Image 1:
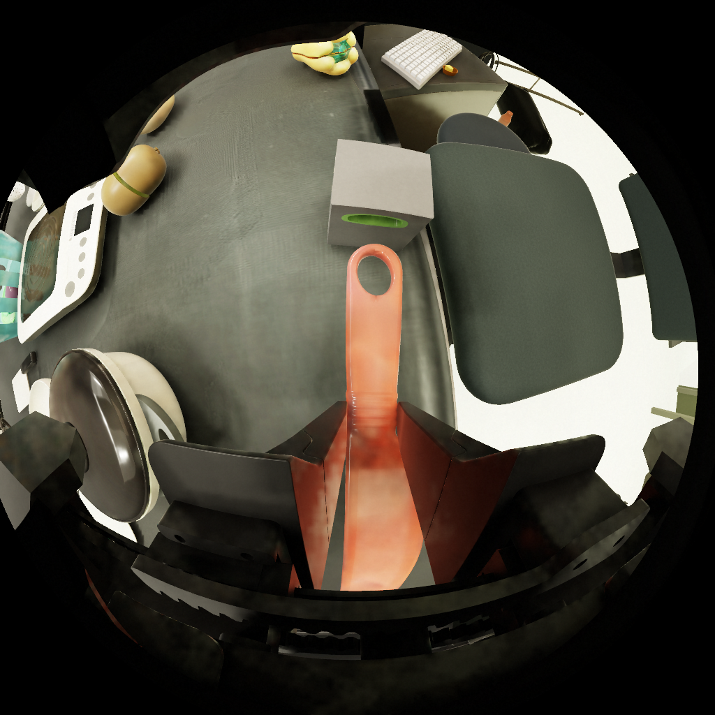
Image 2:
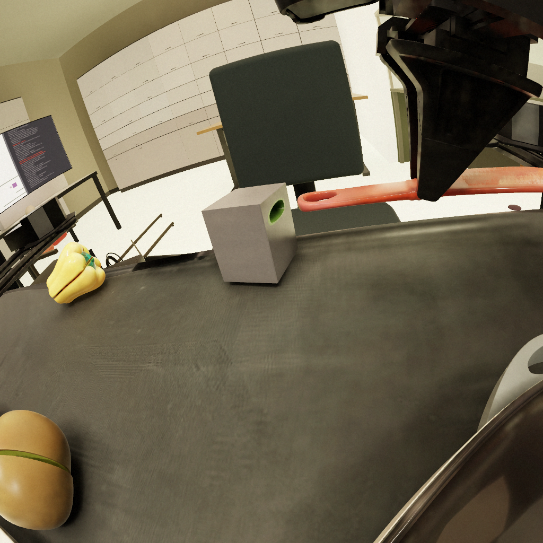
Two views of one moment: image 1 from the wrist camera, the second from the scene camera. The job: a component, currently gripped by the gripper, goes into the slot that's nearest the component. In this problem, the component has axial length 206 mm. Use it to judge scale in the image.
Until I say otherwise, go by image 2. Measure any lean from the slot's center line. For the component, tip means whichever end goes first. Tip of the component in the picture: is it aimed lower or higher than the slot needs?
lower

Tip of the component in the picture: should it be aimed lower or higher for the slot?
higher

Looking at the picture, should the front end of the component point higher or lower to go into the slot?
higher

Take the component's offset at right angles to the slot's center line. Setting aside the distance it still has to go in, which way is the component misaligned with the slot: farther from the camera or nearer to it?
Nearer

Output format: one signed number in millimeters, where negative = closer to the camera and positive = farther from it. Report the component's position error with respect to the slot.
-1.6

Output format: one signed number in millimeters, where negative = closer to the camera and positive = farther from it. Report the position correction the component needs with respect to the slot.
1.6

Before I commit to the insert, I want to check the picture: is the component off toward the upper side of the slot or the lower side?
It's off toward the upper side in the picture.
